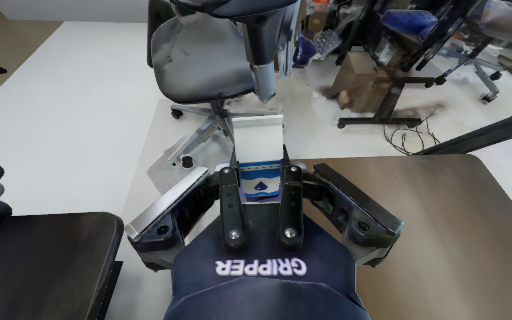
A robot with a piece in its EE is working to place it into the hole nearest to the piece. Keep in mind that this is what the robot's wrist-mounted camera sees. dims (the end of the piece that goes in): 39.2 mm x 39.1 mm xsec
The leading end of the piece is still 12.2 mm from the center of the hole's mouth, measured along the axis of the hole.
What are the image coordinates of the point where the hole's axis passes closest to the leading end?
[260, 180]

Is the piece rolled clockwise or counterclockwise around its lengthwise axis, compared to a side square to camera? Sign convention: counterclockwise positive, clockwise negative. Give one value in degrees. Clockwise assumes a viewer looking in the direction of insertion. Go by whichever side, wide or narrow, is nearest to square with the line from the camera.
+2.4

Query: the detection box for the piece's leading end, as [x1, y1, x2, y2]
[244, 167, 277, 197]

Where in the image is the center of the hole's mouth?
[260, 184]

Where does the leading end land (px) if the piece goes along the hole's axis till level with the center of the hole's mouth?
[260, 185]

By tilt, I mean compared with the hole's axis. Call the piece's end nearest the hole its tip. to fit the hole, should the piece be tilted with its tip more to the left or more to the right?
left

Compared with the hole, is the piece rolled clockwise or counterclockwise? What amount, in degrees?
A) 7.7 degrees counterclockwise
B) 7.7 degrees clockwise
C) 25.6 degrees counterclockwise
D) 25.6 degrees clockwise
B

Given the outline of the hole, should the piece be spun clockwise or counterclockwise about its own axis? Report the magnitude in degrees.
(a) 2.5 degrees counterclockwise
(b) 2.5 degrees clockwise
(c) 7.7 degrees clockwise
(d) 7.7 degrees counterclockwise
d

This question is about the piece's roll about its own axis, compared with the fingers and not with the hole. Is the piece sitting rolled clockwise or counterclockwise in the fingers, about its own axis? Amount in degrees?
Counterclockwise, 2.9 degrees

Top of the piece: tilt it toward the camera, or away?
Toward

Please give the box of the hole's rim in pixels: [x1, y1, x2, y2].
[241, 167, 279, 202]

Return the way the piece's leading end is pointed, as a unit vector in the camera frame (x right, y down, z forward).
[0.04, 0.55, 0.84]

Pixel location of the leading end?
[260, 182]
